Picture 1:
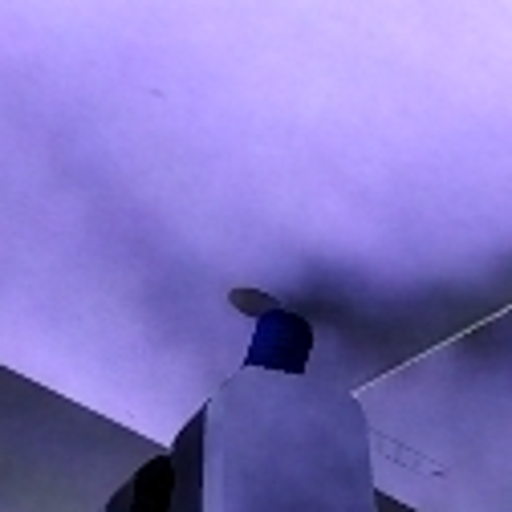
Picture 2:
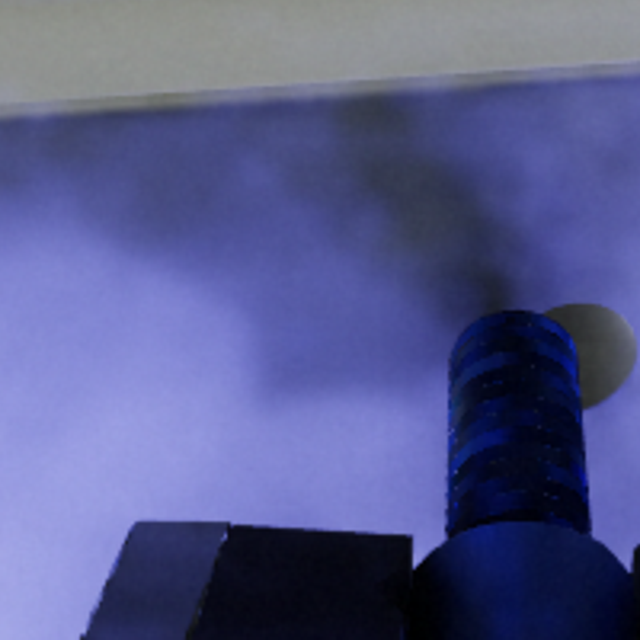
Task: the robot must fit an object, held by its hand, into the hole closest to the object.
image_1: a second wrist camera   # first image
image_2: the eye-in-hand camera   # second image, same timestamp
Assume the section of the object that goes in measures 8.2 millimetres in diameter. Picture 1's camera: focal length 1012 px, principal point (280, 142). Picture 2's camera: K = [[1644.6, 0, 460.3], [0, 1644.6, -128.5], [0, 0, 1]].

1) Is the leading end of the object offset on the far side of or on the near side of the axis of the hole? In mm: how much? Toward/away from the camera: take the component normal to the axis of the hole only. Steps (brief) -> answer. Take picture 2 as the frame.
Picture 2: leading end at (513, 355), hole at (572, 360)
Picture 1: leading end at (286, 329), hole at (257, 305)
Let g be the gap along the axis, d the offset away from picture 2's camera, and s the offset to the right in picture 2
s ≈ -3.6 mm
In picture 2 it looks -1.5 mm out along the axis: 0.66 g + 0.75 d + 0.02 s = -1.5
In picture 1 it looks 1.5 mm out along the axis: 0.89 g + 0.02 d + 0.45 s = 1.5
Solving: g = 3.6 mm, d = -5.1 mm
=> Near side, 5.1 mm
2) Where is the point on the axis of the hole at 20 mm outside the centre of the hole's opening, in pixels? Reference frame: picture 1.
(208, 432)
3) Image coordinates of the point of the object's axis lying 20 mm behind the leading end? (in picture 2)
(517, 607)
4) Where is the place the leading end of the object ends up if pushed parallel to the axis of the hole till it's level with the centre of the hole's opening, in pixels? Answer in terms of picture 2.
(503, 320)
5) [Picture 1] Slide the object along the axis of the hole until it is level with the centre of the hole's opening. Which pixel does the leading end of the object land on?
(294, 307)
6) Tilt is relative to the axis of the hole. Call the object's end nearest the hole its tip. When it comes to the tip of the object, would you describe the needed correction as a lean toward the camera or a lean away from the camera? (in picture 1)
Toward
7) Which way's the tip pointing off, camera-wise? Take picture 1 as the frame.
Away from the camera.
